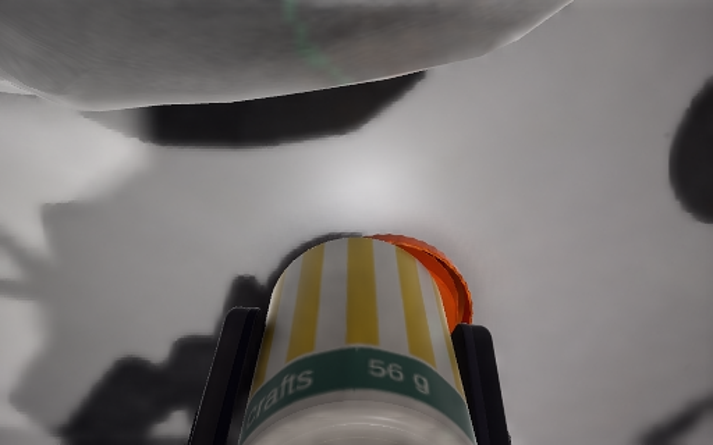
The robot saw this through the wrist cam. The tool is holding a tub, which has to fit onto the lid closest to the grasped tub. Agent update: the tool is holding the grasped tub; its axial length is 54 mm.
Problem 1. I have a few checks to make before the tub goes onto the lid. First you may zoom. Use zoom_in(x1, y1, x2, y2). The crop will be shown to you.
zoom_in(160, 25, 580, 445)
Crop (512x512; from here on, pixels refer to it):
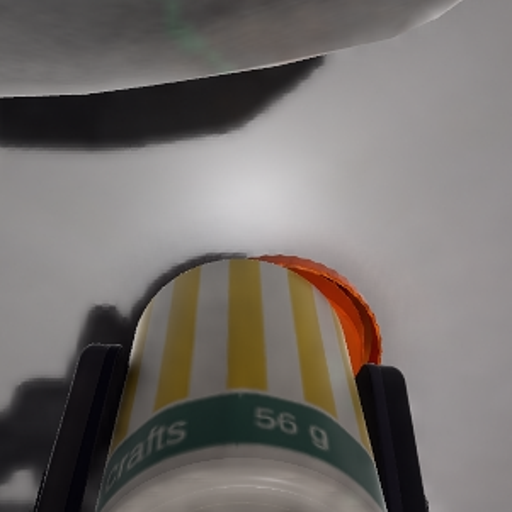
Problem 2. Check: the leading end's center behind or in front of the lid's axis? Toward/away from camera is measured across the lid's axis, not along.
in front
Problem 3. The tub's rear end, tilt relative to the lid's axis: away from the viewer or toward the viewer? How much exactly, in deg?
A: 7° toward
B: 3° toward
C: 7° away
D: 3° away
A
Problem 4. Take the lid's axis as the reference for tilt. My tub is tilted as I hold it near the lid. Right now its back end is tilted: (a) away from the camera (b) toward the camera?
b
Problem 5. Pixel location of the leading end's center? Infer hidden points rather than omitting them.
[239, 358]
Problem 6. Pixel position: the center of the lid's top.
[274, 363]
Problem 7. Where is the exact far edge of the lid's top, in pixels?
[278, 431]
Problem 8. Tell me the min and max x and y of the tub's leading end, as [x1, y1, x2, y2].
[133, 259, 345, 446]
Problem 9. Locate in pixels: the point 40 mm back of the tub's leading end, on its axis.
[240, 505]
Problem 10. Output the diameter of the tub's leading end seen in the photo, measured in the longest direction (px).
212 px
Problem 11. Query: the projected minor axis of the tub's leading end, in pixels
187 px
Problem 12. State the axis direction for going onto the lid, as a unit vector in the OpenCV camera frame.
[-0.02, -0.40, 0.92]
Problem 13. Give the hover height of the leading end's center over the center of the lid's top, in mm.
7.2 mm
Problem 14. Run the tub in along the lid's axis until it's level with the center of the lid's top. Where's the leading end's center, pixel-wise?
[238, 339]
